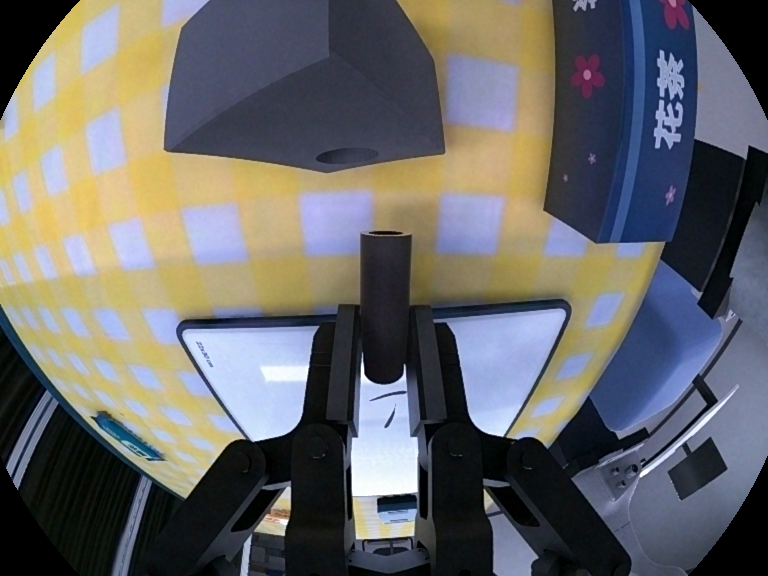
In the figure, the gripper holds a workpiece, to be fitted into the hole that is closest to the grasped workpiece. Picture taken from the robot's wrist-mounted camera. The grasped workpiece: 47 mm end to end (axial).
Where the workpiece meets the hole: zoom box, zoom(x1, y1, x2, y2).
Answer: zoom(170, 60, 550, 440)
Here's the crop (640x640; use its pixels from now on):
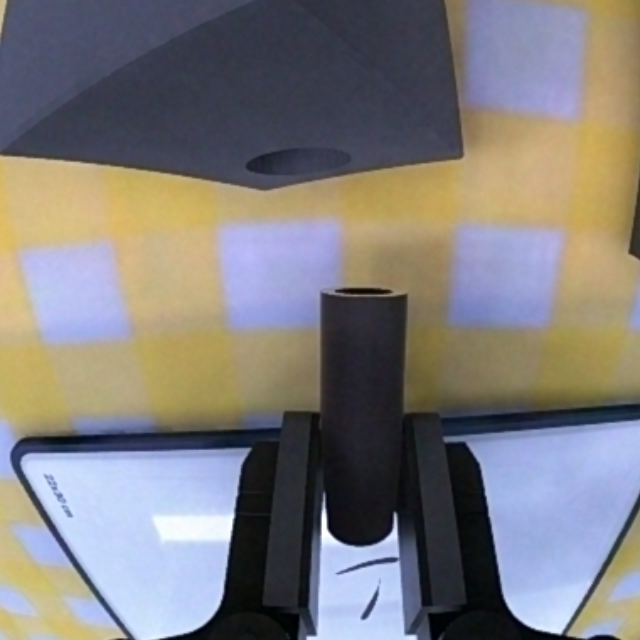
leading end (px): (363, 288)
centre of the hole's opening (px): (298, 162)
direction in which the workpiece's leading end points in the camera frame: [0.01, -0.96, -0.27]
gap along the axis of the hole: 20.8 mm
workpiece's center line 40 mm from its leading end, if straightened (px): (378, 503)
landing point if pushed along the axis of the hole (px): (355, 171)

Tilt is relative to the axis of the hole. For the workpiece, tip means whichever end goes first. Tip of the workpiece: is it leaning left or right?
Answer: Right.

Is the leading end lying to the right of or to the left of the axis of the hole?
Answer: right

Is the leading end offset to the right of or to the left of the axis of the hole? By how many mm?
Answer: right, 9.2 mm

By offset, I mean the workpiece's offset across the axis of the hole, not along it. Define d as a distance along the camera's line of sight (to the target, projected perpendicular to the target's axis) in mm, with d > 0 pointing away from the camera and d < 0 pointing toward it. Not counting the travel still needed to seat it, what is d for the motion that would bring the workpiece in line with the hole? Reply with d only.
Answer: -8.9

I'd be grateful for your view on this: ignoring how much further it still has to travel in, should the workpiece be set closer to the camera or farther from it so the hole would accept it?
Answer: closer

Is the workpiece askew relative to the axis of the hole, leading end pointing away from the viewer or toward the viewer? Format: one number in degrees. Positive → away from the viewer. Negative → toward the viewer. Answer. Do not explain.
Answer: -4

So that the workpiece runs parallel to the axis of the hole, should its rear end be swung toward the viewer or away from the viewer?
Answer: toward
